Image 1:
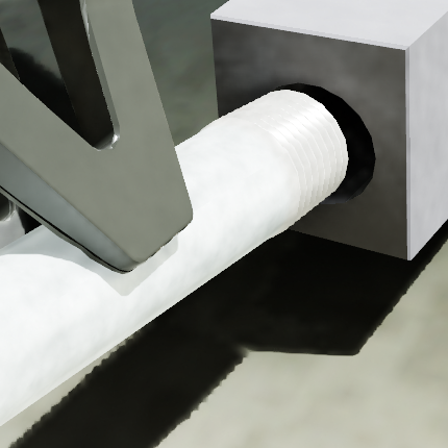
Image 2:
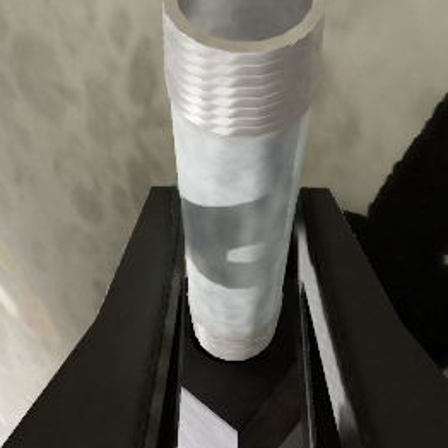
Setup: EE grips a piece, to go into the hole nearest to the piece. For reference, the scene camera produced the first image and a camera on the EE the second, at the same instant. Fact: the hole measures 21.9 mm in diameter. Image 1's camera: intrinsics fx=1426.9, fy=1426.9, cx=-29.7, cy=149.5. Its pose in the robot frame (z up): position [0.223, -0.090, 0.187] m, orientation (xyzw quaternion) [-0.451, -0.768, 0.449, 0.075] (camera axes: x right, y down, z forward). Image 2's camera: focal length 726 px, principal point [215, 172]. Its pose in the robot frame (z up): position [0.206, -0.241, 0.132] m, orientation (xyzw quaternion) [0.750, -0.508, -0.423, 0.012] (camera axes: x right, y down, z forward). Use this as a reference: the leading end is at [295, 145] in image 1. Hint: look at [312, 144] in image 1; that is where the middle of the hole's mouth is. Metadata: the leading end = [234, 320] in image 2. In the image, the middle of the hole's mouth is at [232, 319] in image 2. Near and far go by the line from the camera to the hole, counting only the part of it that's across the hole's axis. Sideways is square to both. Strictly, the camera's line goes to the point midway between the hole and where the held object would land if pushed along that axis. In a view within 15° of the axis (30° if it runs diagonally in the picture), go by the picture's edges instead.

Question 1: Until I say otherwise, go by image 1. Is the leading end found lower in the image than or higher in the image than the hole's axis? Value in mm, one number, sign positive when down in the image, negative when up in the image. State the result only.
-1.7
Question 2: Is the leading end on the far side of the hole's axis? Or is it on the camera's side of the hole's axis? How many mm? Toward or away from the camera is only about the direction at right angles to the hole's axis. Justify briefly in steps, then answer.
Image 1: leading end at [295, 145], hole at [312, 144]
Image 2: leading end at [234, 320], hole at [232, 319]
Let g be the gap along the axis, d the offset away from image 1's camera, and s the offset downward in image 1
s ≈ -1.7 mm
In image 1 it looks 2.0 mm out along the axis: 0.64 g + 0.77 d = 2.0
In image 2 it looks 0.5 mm across the axis (right is positive): 0.99 d - 0.17 s = 0.5
Solving: g = 2.9 mm, d = 0.2 mm
Final answer: Far side, 0.2 mm
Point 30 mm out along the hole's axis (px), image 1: [215, 234]
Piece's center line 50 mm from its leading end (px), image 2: [237, 209]
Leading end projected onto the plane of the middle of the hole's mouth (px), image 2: [234, 326]
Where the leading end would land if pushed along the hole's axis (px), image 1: [304, 137]
